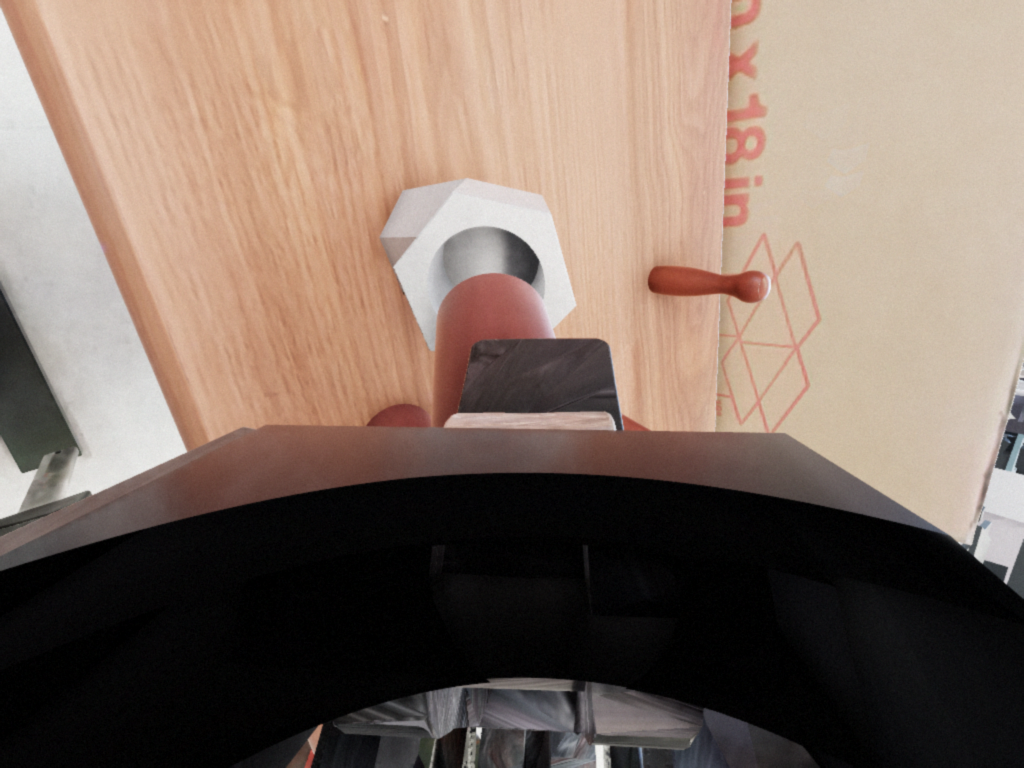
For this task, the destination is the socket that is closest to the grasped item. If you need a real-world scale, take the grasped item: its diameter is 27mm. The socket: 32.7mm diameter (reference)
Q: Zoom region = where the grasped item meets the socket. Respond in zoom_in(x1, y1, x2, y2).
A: zoom_in(390, 180, 620, 410)
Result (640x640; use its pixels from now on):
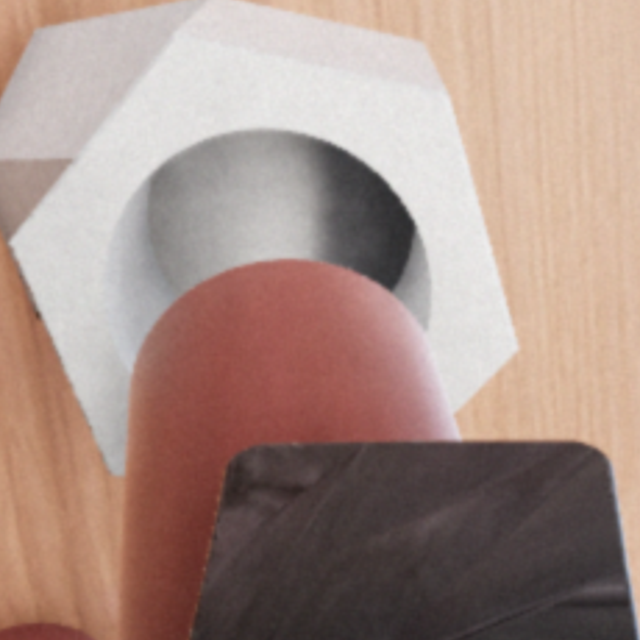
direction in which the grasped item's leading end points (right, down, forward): [-0.10, -0.60, 0.79]
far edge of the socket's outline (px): [247, 449]

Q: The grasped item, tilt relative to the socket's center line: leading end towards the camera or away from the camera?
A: towards

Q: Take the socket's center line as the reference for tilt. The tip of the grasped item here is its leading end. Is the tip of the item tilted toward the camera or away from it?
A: toward
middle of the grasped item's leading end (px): [285, 401]
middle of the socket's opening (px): [267, 298]
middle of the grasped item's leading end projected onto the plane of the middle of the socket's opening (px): [292, 331]
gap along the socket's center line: 20.3 mm

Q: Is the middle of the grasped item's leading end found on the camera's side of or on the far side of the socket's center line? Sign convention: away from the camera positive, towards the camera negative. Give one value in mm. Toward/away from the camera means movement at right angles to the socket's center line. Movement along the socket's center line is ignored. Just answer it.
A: 2.9

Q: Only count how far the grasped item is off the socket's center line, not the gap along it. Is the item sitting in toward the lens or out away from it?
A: out
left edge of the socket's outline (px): [103, 273]
